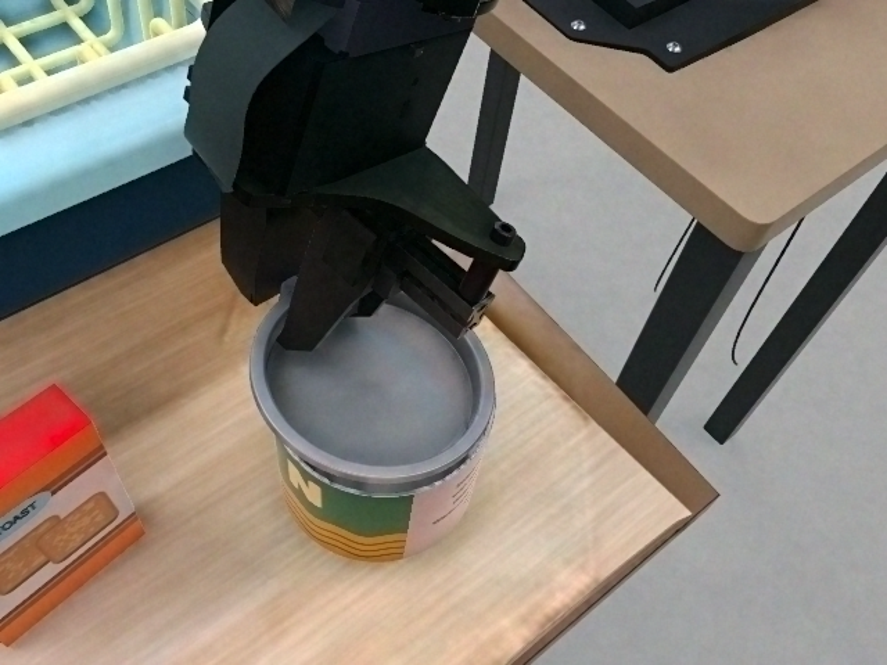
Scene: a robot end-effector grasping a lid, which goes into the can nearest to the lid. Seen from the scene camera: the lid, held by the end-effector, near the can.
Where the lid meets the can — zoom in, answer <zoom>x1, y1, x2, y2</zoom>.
<zoom>30, 175, 520, 665</zoom>
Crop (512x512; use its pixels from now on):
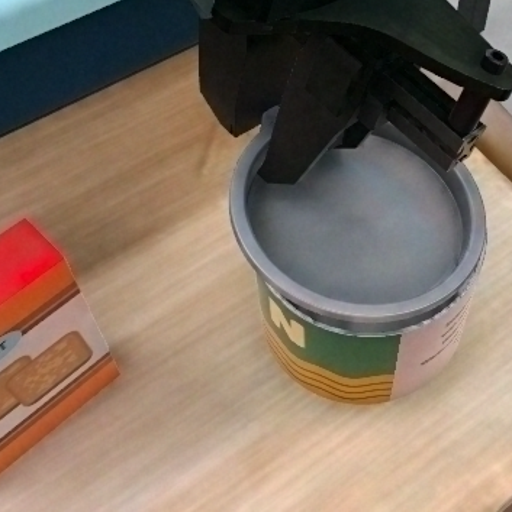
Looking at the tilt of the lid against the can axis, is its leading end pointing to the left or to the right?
left
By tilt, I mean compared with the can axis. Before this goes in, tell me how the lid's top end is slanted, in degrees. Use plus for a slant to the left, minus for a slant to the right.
-9°
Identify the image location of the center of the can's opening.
[370, 227]
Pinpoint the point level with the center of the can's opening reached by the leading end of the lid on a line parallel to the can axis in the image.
[354, 235]
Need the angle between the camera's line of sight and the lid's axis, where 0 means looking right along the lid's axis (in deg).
36
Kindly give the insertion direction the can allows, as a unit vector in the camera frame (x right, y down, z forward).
[-0.10, 0.57, 0.82]
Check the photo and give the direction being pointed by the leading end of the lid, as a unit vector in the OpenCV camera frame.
[-0.26, 0.60, 0.76]
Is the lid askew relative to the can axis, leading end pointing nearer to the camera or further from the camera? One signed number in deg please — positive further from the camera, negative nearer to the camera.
-4
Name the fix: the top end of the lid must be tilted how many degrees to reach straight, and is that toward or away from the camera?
4 degrees toward the camera
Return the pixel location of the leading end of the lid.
[355, 220]
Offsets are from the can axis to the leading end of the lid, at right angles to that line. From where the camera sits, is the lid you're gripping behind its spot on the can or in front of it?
In front
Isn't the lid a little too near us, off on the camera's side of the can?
Yes
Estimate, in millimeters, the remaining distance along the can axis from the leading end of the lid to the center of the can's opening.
8.0 mm
